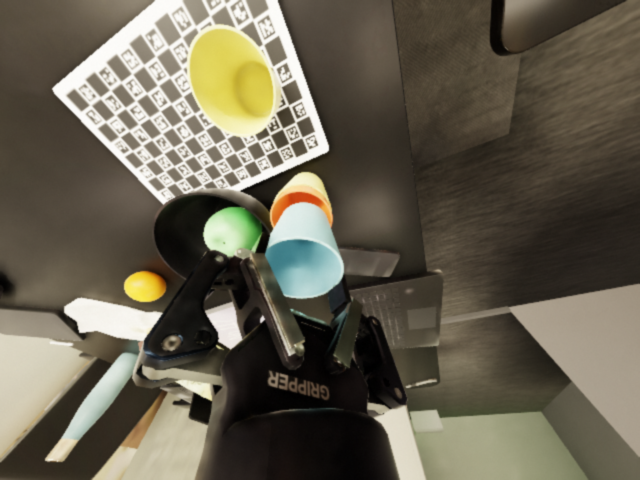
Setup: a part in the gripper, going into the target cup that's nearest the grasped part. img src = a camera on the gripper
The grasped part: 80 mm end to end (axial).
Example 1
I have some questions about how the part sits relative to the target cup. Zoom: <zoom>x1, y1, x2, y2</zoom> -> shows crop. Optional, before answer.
<zoom>240, 150, 380, 290</zoom>
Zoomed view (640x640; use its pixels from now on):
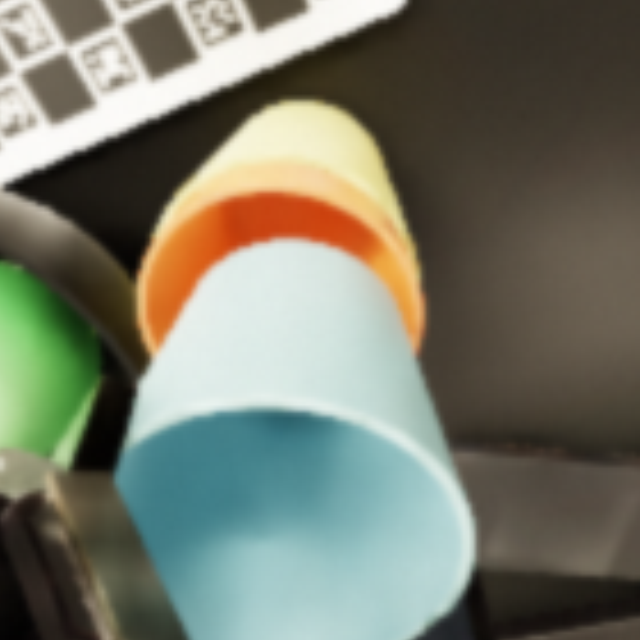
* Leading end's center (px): (295, 335)
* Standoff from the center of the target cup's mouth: 5.5 mm
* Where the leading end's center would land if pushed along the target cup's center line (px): (296, 324)
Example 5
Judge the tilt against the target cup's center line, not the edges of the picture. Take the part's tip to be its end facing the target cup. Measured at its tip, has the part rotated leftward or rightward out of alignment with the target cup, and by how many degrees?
Leftward, 2°
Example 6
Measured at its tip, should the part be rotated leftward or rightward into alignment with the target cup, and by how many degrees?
Rightward, 2°
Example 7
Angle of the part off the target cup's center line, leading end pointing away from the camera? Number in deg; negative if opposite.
-1
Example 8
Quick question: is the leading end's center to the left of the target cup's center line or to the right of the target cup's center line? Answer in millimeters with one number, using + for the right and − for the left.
4.5
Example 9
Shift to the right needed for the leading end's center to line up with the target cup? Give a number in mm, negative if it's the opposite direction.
-4.5
